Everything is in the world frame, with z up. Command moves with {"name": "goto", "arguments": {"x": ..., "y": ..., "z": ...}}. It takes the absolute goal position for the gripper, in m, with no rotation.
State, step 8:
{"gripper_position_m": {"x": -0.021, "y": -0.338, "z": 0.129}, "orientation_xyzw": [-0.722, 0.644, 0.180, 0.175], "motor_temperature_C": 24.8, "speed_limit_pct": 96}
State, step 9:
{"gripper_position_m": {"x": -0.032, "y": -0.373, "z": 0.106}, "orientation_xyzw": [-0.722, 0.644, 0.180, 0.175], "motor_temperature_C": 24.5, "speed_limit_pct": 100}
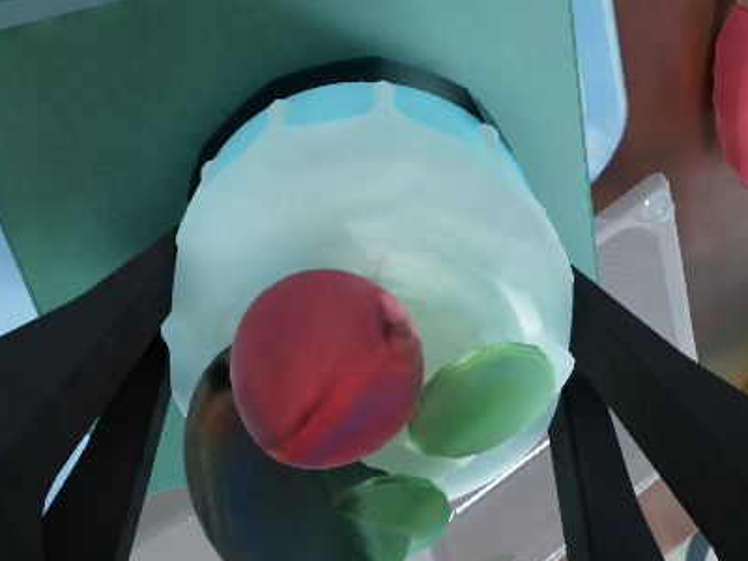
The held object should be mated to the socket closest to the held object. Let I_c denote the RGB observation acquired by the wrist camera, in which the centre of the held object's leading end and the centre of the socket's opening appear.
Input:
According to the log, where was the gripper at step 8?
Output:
{"x": -0.021, "y": -0.338, "z": 0.129}
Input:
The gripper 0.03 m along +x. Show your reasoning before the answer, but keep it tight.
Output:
Now at {"x": -0.032, "y": -0.373, "z": 0.106}
Move by {"x": 0.030, "y": 0.000, "z": 0.000}
x: -0.032 + 0.030 = -0.002
y: -0.373 + 0.000 = -0.373
z: 0.106 + 0.000 = 0.106
=> {"name": "goto", "arguments": {"x": -0.002, "y": -0.373, "z": 0.106}}
